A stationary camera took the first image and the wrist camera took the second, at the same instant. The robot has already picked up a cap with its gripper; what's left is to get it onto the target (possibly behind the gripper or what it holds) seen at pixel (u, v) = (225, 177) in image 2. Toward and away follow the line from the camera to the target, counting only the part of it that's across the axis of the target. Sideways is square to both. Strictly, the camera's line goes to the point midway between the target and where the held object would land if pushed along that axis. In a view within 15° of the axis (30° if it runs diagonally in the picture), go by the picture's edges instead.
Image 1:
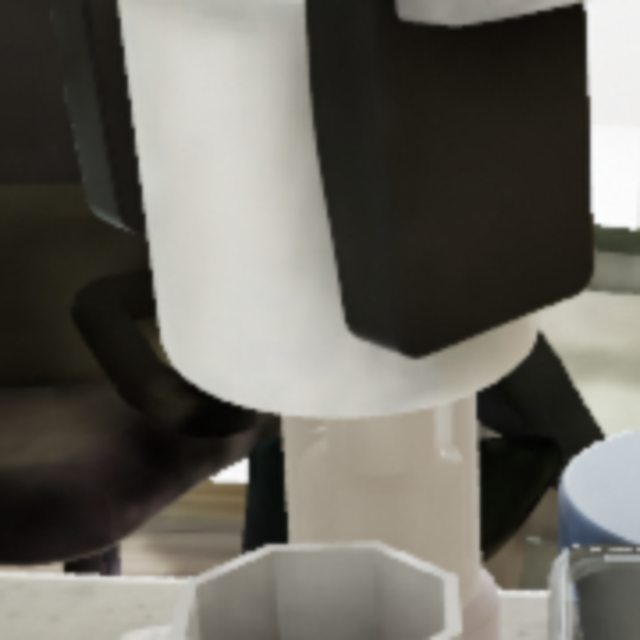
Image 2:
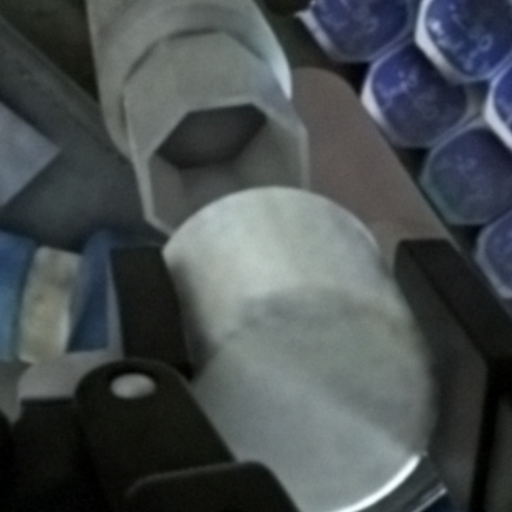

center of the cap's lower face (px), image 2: [265, 293]
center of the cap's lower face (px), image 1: [356, 342]
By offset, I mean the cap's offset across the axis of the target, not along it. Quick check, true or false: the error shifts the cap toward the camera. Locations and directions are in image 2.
False
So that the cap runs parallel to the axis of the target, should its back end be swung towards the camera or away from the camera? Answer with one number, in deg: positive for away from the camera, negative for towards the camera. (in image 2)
4.3
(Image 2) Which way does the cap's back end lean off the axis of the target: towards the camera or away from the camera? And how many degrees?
towards, 4.3 degrees
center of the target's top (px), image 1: [318, 607]
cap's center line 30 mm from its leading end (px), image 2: [303, 397]
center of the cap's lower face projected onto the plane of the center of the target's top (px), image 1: [365, 574]
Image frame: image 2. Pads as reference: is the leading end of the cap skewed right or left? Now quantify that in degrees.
right, 1.5 degrees
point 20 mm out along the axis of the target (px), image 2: [246, 233]
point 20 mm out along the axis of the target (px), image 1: [307, 416]
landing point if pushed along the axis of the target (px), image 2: [238, 219]
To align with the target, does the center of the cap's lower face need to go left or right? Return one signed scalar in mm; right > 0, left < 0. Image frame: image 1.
-4.7
